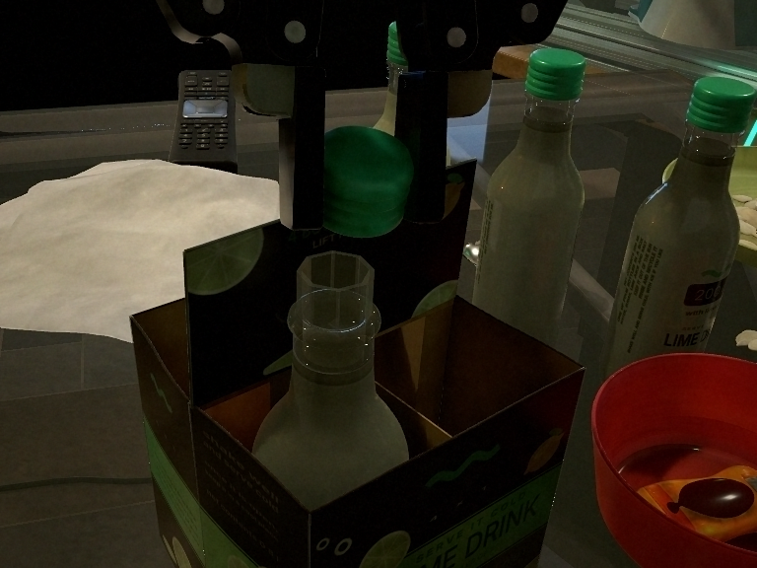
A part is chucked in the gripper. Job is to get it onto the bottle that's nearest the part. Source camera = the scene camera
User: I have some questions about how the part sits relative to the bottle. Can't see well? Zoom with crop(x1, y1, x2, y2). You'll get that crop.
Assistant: crop(210, 100, 460, 350)
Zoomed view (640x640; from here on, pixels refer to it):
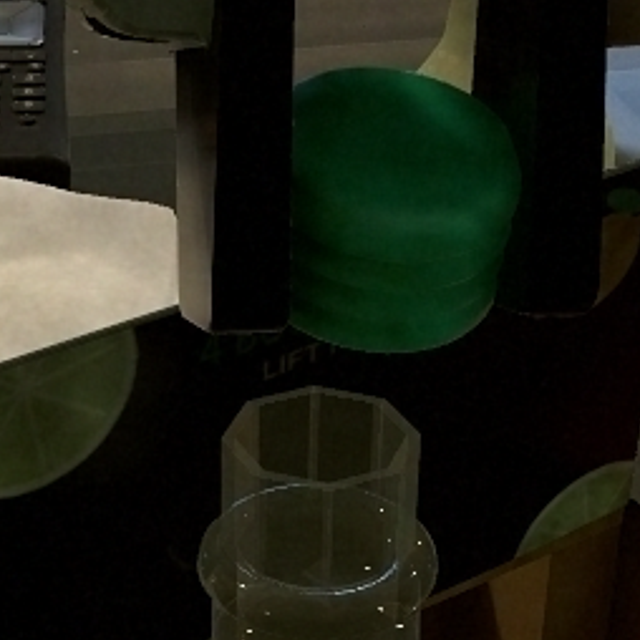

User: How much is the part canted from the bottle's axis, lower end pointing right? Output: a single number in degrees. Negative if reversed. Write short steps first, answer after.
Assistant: Lower end at (369, 272)
10 mm back along its center line: (384, 193)
If it were straight, that would be at (372, 182)
The difference has a component of 11.9 px right
At about 10.2 px/mm, that's 11.9 / 10.2 = 1.2 mm
Its rear end leans asin(1.2 / 10) = 7° that way, so its lower end points left
Answer: -7

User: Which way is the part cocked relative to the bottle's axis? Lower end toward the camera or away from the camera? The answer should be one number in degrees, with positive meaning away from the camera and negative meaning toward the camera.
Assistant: 12

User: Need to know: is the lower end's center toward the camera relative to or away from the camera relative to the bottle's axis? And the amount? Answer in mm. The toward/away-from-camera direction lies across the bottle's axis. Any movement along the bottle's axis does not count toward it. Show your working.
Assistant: Lower end at (369, 272), bottle at (321, 436)
Gap along the axis ≈ 17.3 mm
Pushed straight on, it lands at (363, 418)
Its miss has a component of 19.0 px away from the camera
Scale that way ≈ 5.03 px/mm
Offset = 19.0 / 5.03 = 3.8 mm
Answer: away, 3.8 mm
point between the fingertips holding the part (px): (381, 304)
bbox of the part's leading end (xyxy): [241, 192, 494, 358]
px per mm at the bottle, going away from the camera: 5.1
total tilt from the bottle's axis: 13°
